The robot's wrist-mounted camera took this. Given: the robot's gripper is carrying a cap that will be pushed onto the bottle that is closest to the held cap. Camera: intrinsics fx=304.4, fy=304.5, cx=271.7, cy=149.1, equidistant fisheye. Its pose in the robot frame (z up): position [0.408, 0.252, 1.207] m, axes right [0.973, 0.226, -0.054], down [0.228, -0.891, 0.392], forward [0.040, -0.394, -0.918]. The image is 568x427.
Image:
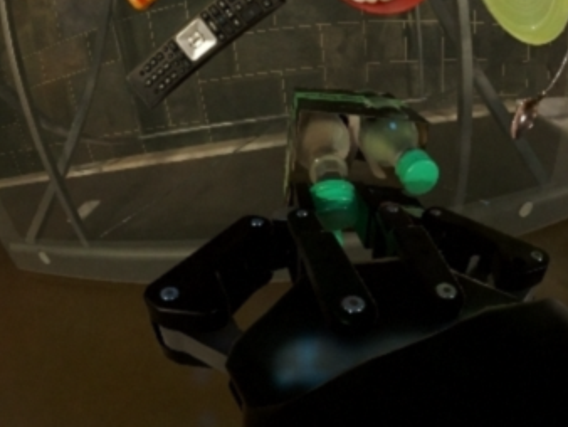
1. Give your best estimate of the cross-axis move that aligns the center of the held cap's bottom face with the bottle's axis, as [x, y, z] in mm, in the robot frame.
[6.8, -8.8, 0.0]
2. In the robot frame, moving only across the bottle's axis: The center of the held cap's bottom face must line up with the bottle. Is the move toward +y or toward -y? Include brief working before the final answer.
Move to the right ≈ 1.6 mm, along [0.87, 0.49, 0.00]
Move further from the camera ≈ 11.0 mm, along [0.49, -0.87, 0.00]
y: 1.6 × 0.49 + 11.0 × -0.87 = -8.8 mm
Answer: -y
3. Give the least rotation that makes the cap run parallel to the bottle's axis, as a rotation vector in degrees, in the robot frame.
[-25, -9, 0]
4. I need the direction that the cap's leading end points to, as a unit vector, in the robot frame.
[-0.15, 0.43, -0.89]
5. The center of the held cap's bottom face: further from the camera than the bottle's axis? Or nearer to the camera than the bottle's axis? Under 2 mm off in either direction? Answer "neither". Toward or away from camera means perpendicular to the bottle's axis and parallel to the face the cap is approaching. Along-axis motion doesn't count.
Nearer
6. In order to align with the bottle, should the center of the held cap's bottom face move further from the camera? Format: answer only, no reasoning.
Yes
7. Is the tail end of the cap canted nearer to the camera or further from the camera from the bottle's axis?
Further
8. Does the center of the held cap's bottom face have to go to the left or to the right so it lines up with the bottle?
Right
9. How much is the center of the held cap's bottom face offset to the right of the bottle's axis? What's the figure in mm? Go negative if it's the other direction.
-1.6
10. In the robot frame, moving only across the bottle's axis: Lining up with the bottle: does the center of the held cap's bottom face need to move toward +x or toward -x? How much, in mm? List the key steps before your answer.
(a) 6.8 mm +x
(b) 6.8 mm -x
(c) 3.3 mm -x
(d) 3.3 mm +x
Move to the right ≈ 1.6 mm, along [0.87, 0.49, 0.00]
Move further from the camera ≈ 11.0 mm, along [0.49, -0.87, 0.00]
x: 1.6 × 0.87 + 11.0 × 0.49 = 6.8 mm
Answer: a
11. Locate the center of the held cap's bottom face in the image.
[330, 192]
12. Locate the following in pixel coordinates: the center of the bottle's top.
[331, 183]
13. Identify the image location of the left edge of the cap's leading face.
[306, 196]
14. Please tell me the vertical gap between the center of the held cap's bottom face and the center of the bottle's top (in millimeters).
28.4 mm
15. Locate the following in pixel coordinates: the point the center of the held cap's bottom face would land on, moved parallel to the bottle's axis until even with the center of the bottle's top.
[325, 168]
